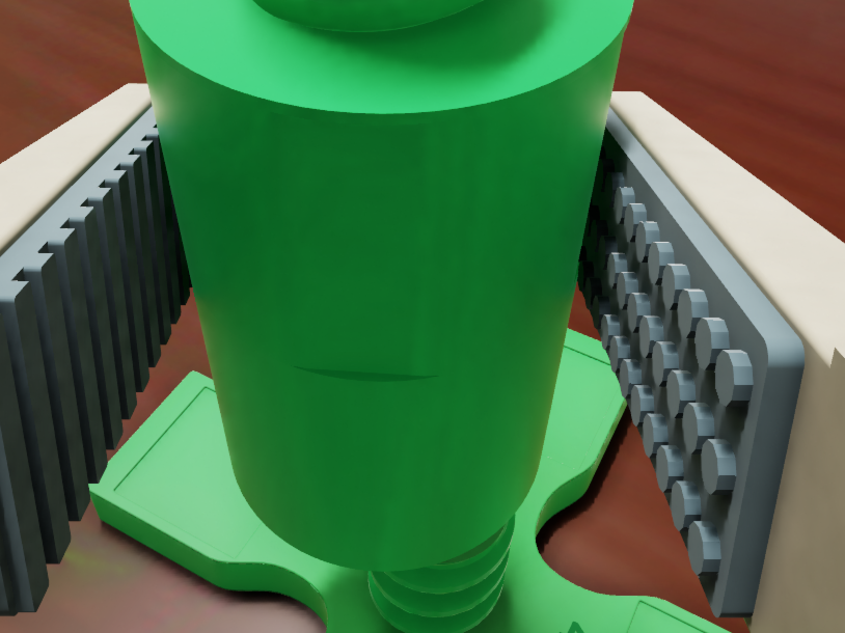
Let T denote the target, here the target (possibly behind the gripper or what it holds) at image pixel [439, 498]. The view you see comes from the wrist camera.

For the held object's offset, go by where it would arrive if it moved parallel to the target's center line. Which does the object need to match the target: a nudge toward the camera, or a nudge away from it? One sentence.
It needs a nudge away from the camera.
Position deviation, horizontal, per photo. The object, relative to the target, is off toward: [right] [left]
Left
